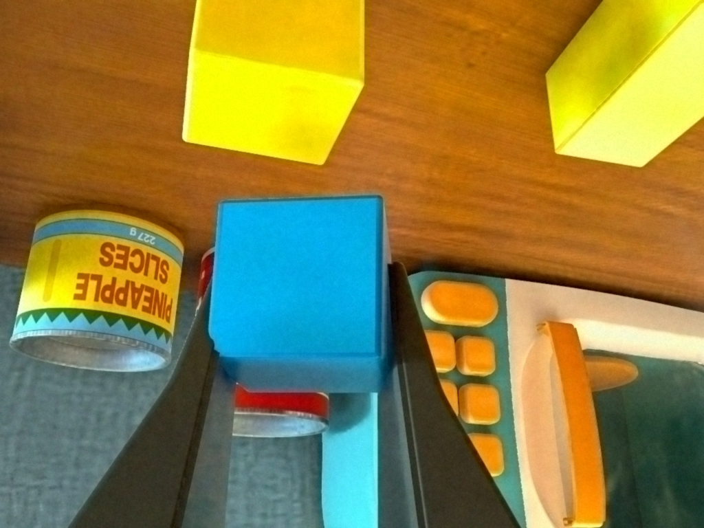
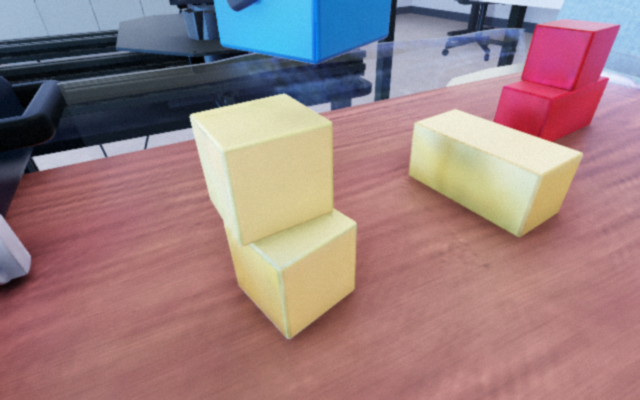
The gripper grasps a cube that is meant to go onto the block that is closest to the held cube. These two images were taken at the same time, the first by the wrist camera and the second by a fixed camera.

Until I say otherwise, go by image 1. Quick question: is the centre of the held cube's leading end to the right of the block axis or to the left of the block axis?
Right
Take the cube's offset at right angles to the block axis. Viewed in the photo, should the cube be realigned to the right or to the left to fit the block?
Left
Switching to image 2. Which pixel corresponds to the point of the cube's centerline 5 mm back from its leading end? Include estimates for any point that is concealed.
(305, 19)
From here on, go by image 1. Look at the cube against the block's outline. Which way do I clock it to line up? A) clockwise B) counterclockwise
A
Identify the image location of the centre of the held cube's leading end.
(312, 229)
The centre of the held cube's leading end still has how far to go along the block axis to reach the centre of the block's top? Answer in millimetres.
18.5 mm
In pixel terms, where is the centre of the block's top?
(266, 116)
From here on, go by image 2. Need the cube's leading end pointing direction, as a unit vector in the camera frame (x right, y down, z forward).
[0.01, 0.81, 0.59]
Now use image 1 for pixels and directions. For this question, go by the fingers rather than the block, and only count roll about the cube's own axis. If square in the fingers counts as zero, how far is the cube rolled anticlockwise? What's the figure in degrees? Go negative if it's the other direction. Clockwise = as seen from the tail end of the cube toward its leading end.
10
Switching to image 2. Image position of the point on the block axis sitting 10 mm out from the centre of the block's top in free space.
(253, 79)
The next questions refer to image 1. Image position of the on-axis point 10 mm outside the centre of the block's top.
(262, 161)
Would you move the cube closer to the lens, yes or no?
Yes
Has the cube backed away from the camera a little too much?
Yes
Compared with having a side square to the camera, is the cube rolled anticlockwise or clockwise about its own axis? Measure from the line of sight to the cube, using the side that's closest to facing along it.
Anticlockwise
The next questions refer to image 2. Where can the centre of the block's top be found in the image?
(258, 116)
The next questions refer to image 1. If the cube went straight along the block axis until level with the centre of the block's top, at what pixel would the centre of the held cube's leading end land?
(315, 148)
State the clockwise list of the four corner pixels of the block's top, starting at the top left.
(188, 49), (366, 84), (326, 167), (180, 144)
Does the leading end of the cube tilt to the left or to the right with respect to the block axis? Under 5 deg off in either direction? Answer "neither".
neither
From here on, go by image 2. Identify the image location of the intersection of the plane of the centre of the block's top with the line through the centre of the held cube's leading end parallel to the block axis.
(310, 116)
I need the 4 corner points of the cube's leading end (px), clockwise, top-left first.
(218, 47), (299, 26), (389, 38), (316, 66)
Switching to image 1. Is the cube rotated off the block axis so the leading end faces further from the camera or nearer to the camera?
Nearer
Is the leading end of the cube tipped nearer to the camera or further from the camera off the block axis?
Nearer
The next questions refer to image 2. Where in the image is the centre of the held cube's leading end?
(306, 42)
